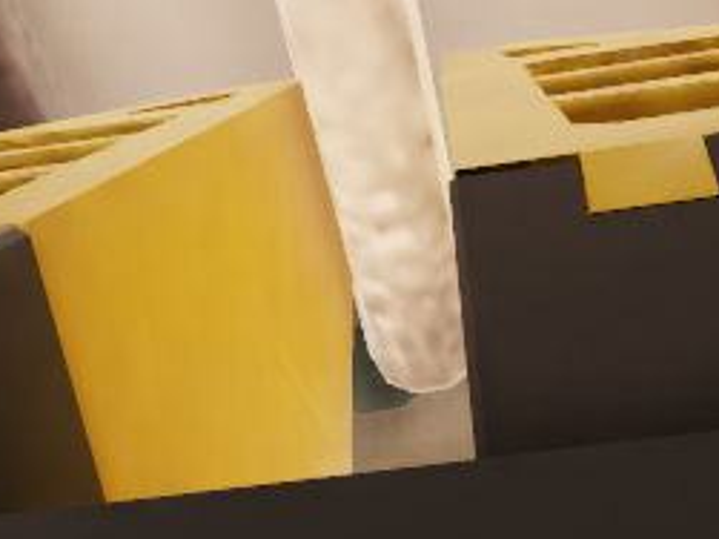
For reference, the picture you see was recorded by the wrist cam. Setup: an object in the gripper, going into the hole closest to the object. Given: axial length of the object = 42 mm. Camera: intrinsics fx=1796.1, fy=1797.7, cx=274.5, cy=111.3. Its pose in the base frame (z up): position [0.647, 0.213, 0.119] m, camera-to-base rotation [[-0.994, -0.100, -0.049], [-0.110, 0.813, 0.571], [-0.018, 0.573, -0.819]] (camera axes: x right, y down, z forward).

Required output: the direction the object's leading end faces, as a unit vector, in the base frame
[-0.31, 0.94, -0.12]

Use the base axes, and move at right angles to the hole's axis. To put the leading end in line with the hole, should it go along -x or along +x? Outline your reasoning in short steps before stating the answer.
Move right ≈ -3.7 mm, along [-0.94, -0.32, -0.12]
Move farther from the camera ≈ 3.2 mm, along [0.11, 0.04, -0.99]
x: -3.7 × -0.94 + 3.2 × 0.11 = 3.8 mm
Answer: +x

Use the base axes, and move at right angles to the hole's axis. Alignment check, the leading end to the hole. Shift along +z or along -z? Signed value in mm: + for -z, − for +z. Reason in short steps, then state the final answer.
Move right ≈ -3.7 mm, along [-0.94, -0.32, -0.12]
Move farther from the camera ≈ 3.2 mm, along [0.11, 0.04, -0.99]
z: -3.7 × -0.12 + 3.2 × -0.99 = -2.7 mm
Answer: 2.7

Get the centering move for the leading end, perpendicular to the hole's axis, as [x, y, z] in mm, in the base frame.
[3.9, 1.3, -2.8]

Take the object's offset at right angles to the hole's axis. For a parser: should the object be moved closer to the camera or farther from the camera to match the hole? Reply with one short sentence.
It should be moved farther from the camera.

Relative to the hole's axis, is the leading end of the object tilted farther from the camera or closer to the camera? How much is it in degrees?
farther, 7 degrees

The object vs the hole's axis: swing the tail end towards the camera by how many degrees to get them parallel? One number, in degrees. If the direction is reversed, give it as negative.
-7

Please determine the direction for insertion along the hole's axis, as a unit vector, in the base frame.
[-0.32, 0.95, 0.00]

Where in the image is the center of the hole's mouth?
(377, 365)

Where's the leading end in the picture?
(429, 357)

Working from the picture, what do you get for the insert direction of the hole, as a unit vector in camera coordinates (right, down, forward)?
[0.21, 0.80, 0.56]

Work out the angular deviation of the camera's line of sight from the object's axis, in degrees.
40 degrees

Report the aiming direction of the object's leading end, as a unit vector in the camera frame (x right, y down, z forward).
[0.20, 0.73, 0.65]

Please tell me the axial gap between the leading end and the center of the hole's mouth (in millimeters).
2.5 mm

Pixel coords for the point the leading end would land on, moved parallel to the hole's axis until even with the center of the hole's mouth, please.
(435, 383)
